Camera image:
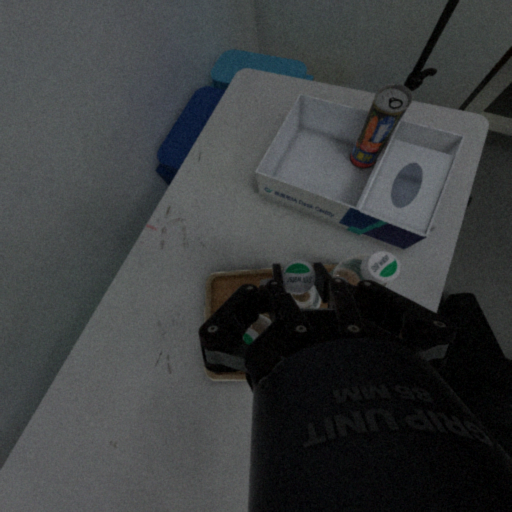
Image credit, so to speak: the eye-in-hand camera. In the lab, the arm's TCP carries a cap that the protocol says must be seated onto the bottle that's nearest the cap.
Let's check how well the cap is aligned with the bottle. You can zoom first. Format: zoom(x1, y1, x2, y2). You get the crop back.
zoom(260, 230, 360, 330)
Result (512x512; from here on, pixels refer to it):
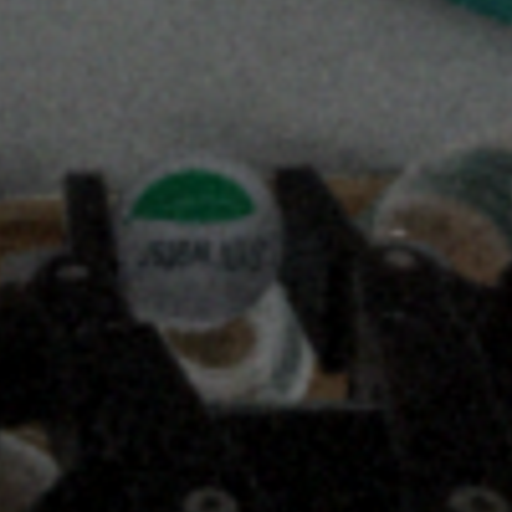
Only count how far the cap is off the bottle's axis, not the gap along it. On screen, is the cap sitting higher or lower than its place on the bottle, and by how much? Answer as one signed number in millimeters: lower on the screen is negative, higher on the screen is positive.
+12.1 mm
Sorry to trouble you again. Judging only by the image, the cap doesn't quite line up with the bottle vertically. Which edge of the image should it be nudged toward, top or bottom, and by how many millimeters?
Bottom, 12.1 mm
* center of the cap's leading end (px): (186, 245)
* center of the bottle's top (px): (215, 314)
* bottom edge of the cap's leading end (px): (190, 331)
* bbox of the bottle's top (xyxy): [150, 250, 280, 379]
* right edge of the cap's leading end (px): (272, 244)
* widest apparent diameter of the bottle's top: 133 px
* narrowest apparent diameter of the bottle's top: 126 px
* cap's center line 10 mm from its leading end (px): (193, 238)
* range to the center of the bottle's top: 22.5 cm
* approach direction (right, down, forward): [0.13, 0.26, 0.96]
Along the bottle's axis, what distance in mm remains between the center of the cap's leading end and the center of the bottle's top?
Unclear from nearly end-on: about 0 to 20 mm. A side view would help.
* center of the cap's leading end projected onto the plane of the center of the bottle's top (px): (184, 254)
